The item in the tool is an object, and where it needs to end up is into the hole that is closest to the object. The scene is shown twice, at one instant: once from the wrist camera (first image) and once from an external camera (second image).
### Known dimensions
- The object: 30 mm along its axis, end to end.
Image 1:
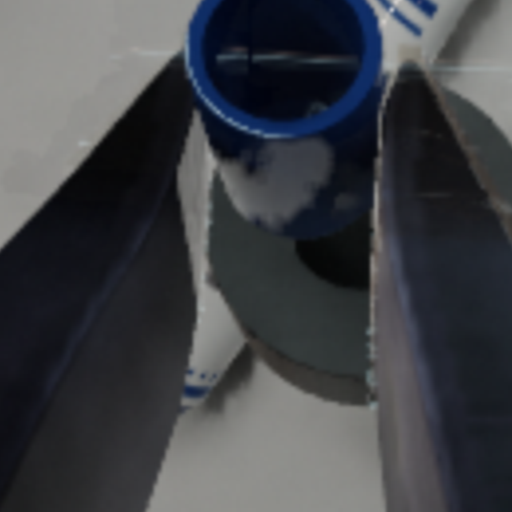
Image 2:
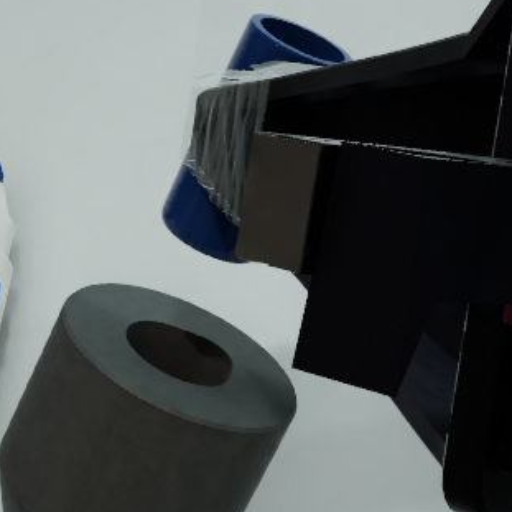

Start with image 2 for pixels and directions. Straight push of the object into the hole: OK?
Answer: Not yet. Move the object 3.3 mm right and 4.7 mm to the far side. Then slide it straight in.
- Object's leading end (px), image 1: (310,168)
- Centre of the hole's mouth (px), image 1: (370,219)
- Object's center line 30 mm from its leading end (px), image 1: (294,47)
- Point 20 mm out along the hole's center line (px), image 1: (370,165)
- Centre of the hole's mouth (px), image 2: (182,352)
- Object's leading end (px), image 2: (212,236)
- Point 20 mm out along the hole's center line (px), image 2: (240,234)
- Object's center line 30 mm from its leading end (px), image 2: (305,43)
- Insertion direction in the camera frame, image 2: [-0.40, 0.84, 0.36]
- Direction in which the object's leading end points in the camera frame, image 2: [-0.40, 0.84, 0.36]
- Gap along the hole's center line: 19.7 mm
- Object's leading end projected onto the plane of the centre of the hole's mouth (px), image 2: (155,354)
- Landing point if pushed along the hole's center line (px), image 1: (318,220)
